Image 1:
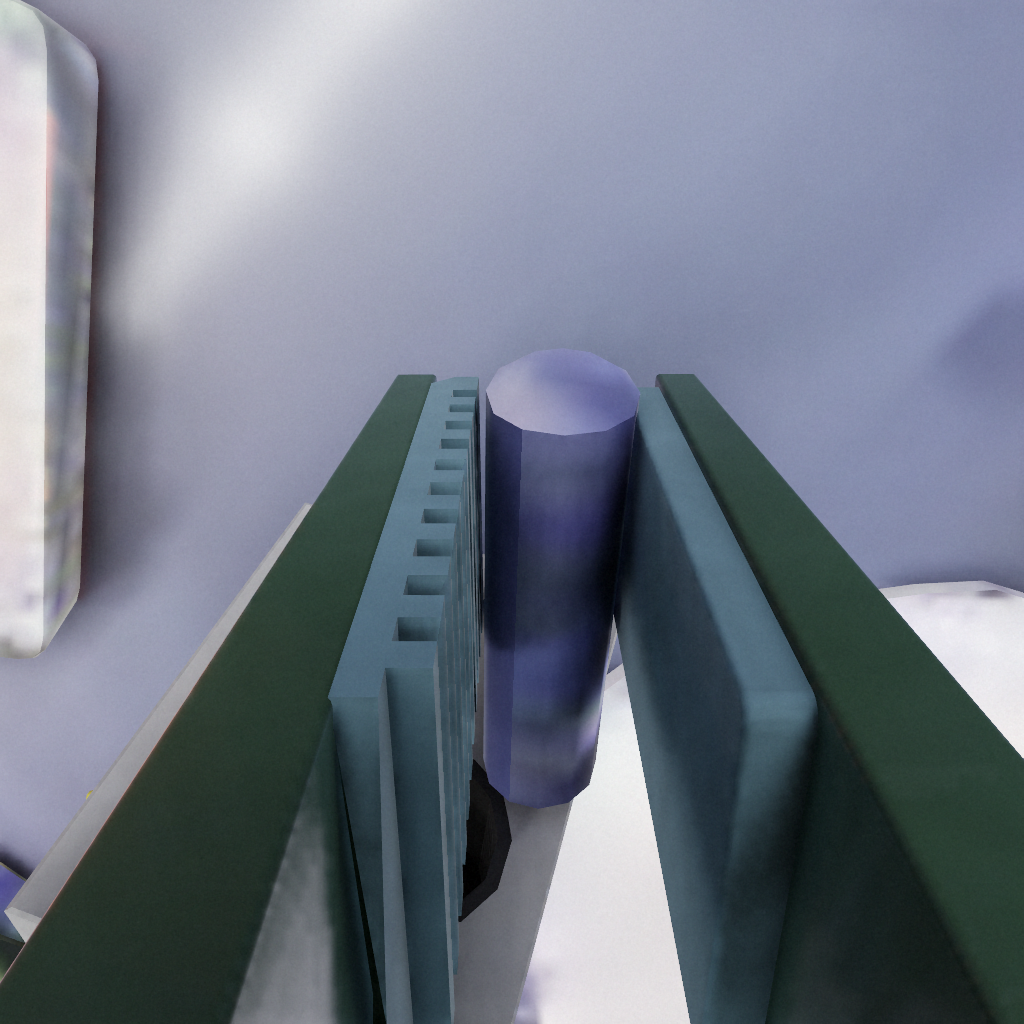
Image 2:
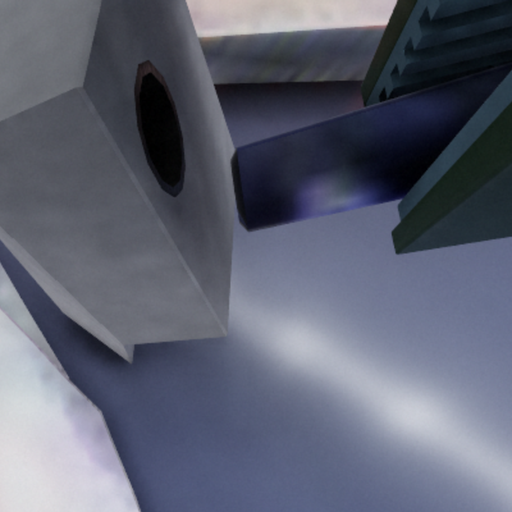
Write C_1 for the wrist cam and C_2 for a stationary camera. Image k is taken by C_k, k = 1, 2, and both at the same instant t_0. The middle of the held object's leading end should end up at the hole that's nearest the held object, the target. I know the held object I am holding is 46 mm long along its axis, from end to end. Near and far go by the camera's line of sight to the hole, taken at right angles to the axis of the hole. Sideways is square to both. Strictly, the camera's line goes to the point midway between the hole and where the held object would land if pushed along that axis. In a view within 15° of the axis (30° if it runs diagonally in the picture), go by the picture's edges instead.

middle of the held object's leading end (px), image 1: (539, 765)
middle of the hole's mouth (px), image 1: (424, 831)
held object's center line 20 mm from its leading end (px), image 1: (546, 626)
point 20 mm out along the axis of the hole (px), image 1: (432, 732)
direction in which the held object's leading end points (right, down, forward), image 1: [-0.02, 0.83, 0.56]
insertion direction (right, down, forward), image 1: [-0.11, 0.73, 0.67]
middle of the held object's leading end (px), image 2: (235, 192)
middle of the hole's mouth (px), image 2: (162, 132)
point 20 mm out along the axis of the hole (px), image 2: (298, 86)
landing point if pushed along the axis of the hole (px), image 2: (169, 208)
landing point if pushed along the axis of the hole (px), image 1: (527, 813)
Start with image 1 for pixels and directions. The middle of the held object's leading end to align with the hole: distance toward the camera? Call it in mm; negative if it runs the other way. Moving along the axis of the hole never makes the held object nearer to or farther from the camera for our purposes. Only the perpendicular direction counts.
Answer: 4.2
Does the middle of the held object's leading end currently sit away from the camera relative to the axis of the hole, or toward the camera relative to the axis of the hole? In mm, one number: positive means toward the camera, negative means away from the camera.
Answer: -4.2
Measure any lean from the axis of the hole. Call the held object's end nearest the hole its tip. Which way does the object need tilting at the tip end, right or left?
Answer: Left
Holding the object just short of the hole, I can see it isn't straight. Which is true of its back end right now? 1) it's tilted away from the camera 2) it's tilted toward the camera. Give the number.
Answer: 1
